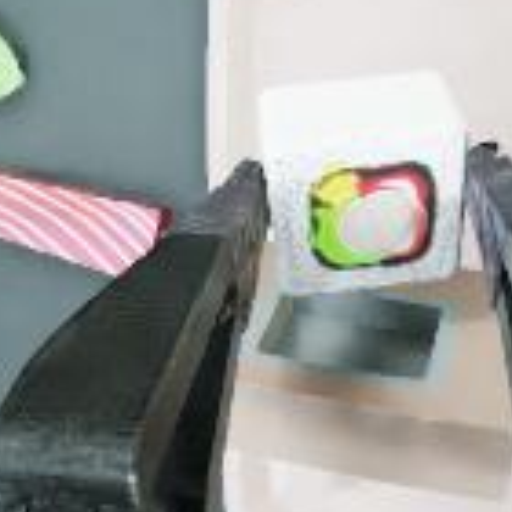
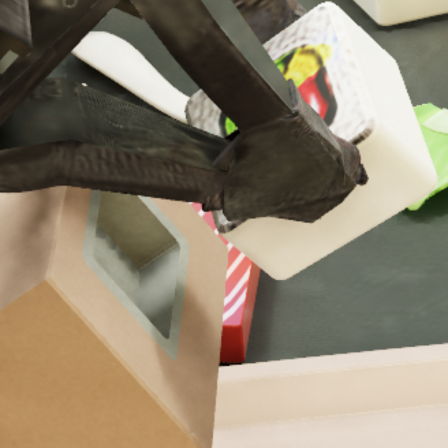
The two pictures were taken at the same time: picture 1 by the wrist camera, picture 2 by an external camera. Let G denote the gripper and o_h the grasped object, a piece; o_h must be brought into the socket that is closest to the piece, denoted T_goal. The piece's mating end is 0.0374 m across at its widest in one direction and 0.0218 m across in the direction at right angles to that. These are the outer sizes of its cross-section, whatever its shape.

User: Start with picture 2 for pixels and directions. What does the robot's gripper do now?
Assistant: Turn the piece 23 degrees clockwise, as seen from its back end. Shift the piece 0.8 mm up in the image and 3.8 mm farther from the camera. Then guide it straight in.
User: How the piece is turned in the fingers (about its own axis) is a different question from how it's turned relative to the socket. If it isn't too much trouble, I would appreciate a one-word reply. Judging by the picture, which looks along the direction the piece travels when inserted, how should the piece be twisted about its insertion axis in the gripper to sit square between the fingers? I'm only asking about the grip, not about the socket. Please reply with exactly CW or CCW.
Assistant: CW
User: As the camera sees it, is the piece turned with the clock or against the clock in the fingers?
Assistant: against
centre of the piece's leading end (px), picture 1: x=364, y=259
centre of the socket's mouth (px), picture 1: x=351, y=329
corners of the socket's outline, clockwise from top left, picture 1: x=286, y=282, x=443, y=306, x=424, y=382, x=254, y=351
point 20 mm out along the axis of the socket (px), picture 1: x=348, y=266
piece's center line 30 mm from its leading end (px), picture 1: x=361, y=140
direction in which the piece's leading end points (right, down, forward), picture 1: [0.07, 0.81, 0.58]
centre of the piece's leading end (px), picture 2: x=227, y=194
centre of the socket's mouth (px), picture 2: x=137, y=249
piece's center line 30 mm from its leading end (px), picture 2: x=353, y=112
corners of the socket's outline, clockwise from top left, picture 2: x=106, y=160, x=180, y=244, x=169, y=343, x=91, y=255
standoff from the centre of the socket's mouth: 23.2 mm
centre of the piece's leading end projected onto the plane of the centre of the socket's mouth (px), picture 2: x=134, y=257
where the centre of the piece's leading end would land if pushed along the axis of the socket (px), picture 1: x=366, y=334
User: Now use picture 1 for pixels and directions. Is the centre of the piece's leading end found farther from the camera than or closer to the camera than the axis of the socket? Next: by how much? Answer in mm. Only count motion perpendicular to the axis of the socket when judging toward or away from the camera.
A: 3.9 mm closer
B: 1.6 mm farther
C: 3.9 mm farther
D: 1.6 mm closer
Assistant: D
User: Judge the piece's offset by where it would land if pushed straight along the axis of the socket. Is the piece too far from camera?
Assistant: No
